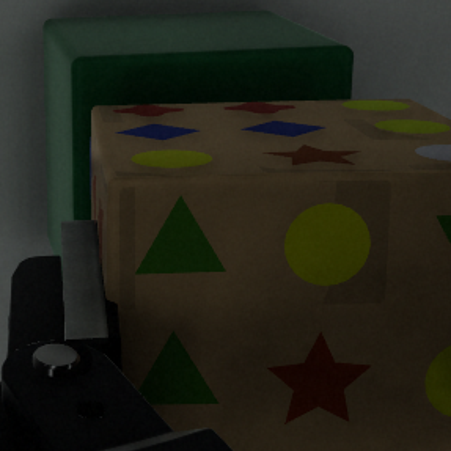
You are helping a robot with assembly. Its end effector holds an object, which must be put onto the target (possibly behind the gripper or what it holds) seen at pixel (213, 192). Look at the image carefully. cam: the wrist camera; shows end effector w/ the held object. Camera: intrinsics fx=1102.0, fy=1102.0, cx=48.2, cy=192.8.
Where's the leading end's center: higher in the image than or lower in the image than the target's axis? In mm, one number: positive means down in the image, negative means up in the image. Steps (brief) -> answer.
Leading end at [246, 254], target at [213, 192]
Gap along the axis ≈ 9.4 mm
Pushed straight on, it lands at [231, 236]
Its miss has a component of 45.1 px down in the image
Scale that way ≈ 5.3 px/mm
Offset = 45.1 / 5.3 = 8.5 mm
Answer: 8.5

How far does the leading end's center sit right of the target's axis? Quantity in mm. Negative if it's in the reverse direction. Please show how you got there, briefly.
Leading end at [246, 254], target at [213, 192]
Gap along the axis ≈ 9.4 mm
Pushed straight on, it lands at [231, 236]
Its miss has a component of 20.0 px right
Scale that way ≈ 5.45 px/mm
Offset = 20.0 / 5.45 = 3.7 mm
Answer: 3.7

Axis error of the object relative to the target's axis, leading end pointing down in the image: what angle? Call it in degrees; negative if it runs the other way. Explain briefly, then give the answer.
Leading end at [246, 254]
50 mm back along its center line: [315, 370]
If it were straight, that would be at [355, 388]
The difference has a component of 19.4 px up in the image
At about 7.05 px/mm, that's 19.4 / 7.05 = 2.8 mm
Its rear end leans asin(2.8 / 50) = 3° that way, so its leading end points down in the image
Answer: 3

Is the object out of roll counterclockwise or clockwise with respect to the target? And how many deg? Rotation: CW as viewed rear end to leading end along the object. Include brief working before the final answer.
Across its leading end, its midline runs from [91, 257] to [400, 252]
Matched to the target, that would run from [91, 258] to [401, 250]
So it's rolled about 1° clockwise
Answer: 1° clockwise

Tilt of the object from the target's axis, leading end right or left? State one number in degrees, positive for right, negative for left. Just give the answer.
6

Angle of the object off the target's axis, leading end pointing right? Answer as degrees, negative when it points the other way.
6
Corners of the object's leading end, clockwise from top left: [90, 102], [410, 97], [391, 397], [92, 402]
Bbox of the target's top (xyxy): [72, 46, 357, 330]
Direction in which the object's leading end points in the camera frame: [0.00, -0.24, 0.97]
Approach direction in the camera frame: [-0.11, -0.29, 0.95]
